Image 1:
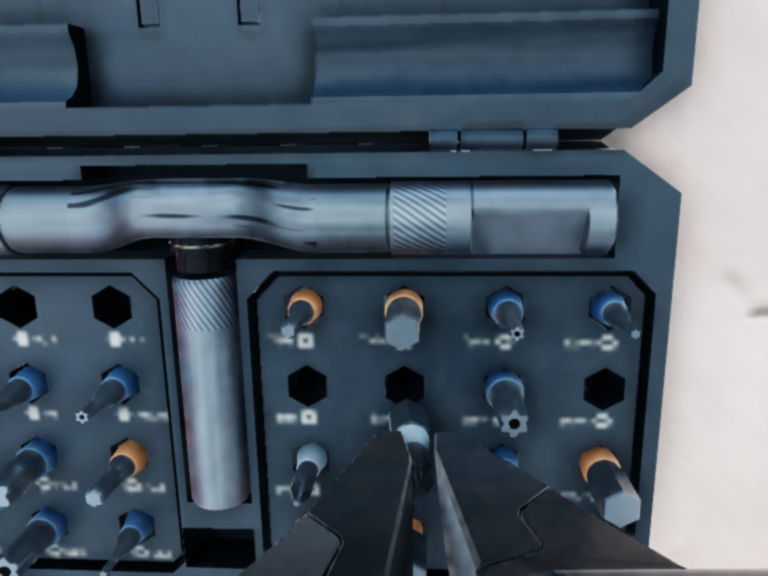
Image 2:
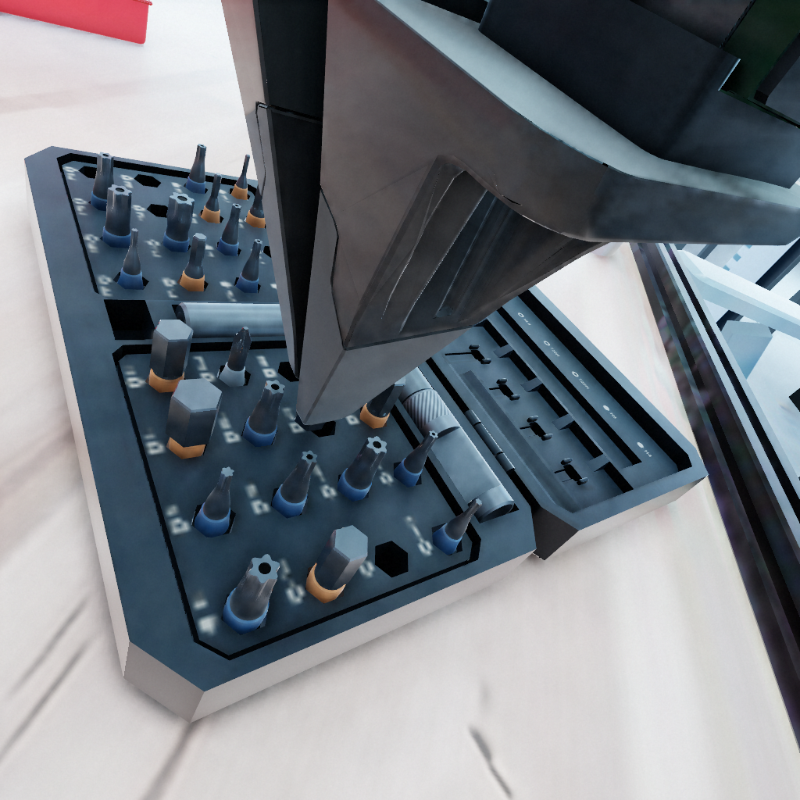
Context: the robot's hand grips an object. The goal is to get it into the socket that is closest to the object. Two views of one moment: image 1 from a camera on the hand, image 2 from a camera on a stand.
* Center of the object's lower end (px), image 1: (406,415)
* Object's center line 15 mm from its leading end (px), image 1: (413,456)
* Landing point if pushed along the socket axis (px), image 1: (407,409)
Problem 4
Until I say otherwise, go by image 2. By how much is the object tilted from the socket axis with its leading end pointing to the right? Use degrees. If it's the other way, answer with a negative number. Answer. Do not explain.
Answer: -3
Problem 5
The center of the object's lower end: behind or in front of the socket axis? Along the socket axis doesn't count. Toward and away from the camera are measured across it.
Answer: In front
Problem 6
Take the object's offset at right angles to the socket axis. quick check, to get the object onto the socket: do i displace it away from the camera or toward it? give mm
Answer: away from the camera, 3.1 mm
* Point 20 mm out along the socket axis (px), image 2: (349,362)
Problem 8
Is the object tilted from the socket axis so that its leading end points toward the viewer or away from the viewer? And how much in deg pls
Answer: 5 degrees away
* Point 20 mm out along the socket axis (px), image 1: (400,437)
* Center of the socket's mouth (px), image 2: (321,424)
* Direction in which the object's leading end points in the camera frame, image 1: [-0.04, -0.24, 0.97]
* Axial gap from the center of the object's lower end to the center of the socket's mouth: 2.8 mm
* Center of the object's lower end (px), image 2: (308,420)
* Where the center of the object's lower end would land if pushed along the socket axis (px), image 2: (304,428)
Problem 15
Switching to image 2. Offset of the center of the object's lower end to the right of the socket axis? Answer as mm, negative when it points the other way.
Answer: -3.1
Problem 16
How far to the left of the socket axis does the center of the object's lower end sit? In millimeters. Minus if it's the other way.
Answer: 3.1
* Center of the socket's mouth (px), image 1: (404,387)
